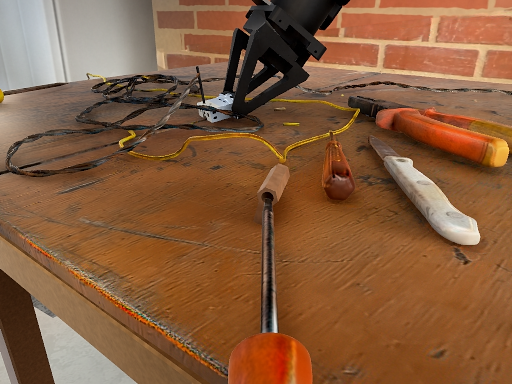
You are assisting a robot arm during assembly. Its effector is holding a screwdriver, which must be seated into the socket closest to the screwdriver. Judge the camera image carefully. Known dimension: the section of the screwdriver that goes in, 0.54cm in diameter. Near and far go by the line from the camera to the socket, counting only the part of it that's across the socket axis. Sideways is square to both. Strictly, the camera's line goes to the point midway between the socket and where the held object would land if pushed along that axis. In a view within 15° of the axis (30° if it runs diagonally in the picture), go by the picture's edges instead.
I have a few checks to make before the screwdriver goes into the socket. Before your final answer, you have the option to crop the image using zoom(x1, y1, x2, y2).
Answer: zoom(200, 150, 300, 250)
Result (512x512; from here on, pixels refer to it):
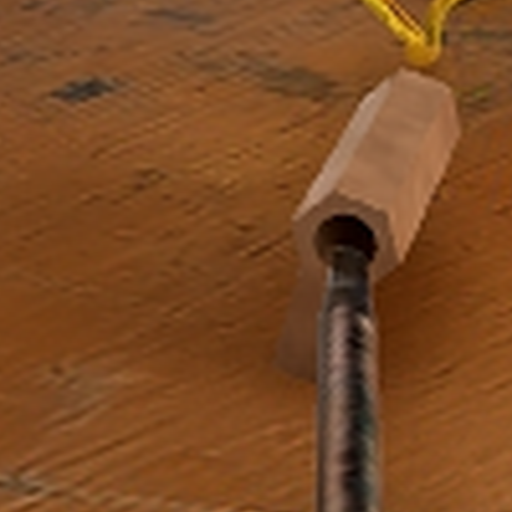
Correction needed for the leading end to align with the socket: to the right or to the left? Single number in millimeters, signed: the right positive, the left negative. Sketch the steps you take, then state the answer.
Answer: Leading end at [346, 249], socket at [345, 244]
Gap along the axis ≈ 0.9 mm
Pushed straight in, it lands at [348, 246]
Its miss has a component of 3.4 px to the right
Scale that way ≈ 9.99 px/mm
Offset = 3.4 / 9.99 = 0.3 mm
Answer: -0.3
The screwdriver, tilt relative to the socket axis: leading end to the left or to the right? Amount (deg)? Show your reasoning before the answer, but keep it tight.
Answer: Leading end at [346, 249]
50 mm back along its center line: [351, 507]
If it were straight, that would be at [210, 509]
The difference has a component of 122.8 px to the right
At about 12.85 px/mm, that's 122.8 / 12.85 = 9.6 mm
Its tail end leans asin(9.6 / 50) = 11° that way, so its leading end points to the left
Answer: Left, 11°
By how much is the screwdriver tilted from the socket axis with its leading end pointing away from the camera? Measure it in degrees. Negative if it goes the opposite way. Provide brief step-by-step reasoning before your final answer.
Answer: Leading end at [346, 249]
50 mm back along its center line: [351, 507]
If it were straight, that would be at [210, 509]
The difference has a component of 58.7 px nearer to the camera
At about 10.66 px/mm, that's 58.7 / 10.66 = 5.5 mm
Its tail end leans asin(5.5 / 50) = 6° that way, so its leading end points further from the camera
Answer: 6
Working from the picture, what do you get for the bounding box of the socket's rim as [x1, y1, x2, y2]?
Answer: [313, 214, 377, 273]
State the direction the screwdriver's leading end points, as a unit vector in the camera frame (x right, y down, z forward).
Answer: [0.02, -0.38, 0.92]
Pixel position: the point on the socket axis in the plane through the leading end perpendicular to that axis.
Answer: [343, 247]
